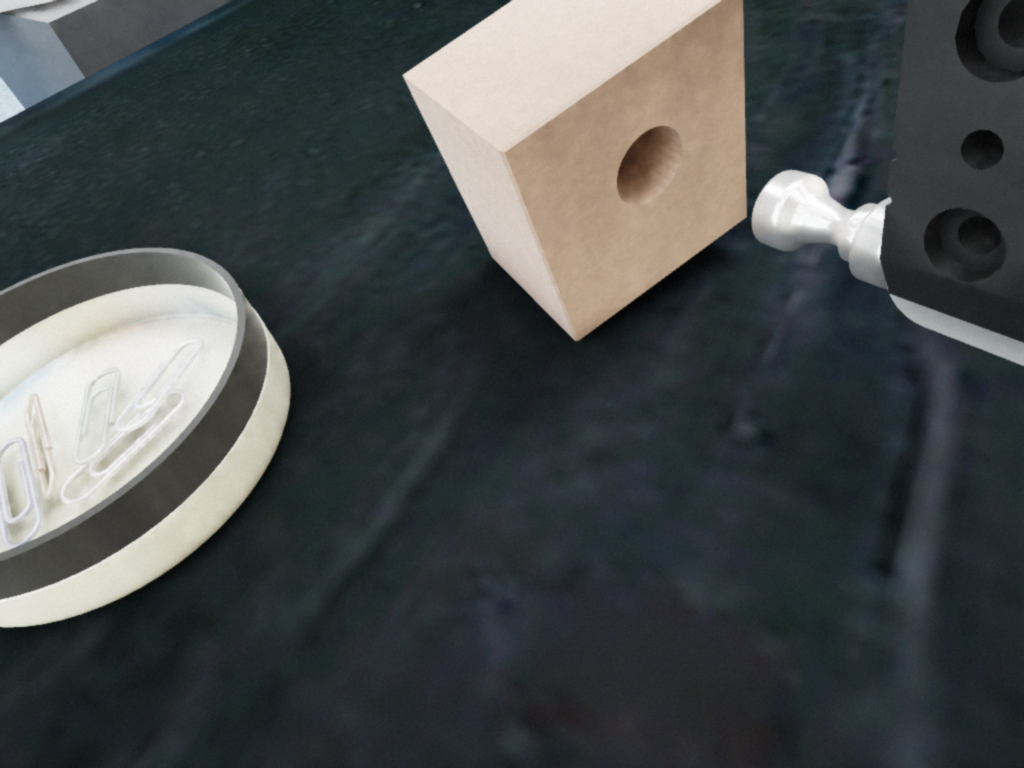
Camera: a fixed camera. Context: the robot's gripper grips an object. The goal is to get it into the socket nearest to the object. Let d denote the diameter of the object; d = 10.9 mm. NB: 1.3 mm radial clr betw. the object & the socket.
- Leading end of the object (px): (777,207)
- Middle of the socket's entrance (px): (649,167)
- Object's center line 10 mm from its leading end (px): (836,225)
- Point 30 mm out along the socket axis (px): (789,254)
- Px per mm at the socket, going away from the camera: 3.9
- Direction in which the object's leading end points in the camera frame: [-0.47, -0.46, 0.75]
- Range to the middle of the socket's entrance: 11.2 cm
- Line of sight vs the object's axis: 53°
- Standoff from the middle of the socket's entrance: 21 mm
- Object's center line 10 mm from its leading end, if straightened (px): (833,239)
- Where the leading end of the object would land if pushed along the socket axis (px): (681,152)

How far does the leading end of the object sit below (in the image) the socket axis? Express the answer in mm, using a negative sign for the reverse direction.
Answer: -4

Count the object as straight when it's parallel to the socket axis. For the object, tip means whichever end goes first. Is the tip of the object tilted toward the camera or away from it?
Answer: away

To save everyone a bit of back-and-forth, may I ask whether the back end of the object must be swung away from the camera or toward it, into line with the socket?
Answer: Away

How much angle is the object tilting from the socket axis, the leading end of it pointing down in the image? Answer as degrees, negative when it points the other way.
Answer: +9

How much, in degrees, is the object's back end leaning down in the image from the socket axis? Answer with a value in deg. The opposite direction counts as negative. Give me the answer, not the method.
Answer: -9

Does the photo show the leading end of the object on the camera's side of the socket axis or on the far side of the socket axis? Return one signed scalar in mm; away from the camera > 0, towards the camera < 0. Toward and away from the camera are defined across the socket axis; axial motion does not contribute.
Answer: +5
